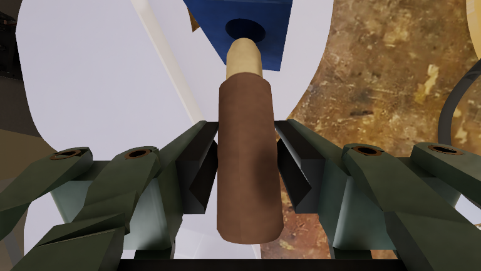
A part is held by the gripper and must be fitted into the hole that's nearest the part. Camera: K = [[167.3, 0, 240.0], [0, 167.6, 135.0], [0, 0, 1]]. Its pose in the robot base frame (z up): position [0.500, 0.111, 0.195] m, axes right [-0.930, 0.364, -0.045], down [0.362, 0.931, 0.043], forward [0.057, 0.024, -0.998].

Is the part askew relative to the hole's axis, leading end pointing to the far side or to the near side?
far side
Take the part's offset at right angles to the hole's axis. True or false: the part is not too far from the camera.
False
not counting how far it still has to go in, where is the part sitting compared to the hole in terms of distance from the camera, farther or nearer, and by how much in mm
farther, 3.6 mm
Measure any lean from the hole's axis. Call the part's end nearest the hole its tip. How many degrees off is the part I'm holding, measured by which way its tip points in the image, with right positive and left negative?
-9.5°
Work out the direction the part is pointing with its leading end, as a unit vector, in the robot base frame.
[-0.31, -0.90, -0.31]
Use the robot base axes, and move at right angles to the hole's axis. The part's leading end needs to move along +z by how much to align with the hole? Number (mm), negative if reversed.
3.6
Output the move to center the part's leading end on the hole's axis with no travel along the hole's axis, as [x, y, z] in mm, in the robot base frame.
[-0.2, 0.1, 3.6]
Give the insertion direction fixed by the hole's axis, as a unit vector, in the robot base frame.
[-0.52, -0.86, 0.00]
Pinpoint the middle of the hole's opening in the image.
(245, 32)
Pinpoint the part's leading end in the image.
(243, 47)
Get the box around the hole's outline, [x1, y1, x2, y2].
[225, 18, 265, 43]
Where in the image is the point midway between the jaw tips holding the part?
(246, 138)
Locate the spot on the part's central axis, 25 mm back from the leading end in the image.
(244, 77)
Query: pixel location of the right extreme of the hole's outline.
(265, 36)
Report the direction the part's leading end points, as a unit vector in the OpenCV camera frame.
[-0.03, -0.96, 0.27]
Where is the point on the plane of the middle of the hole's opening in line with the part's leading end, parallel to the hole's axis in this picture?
(245, 35)
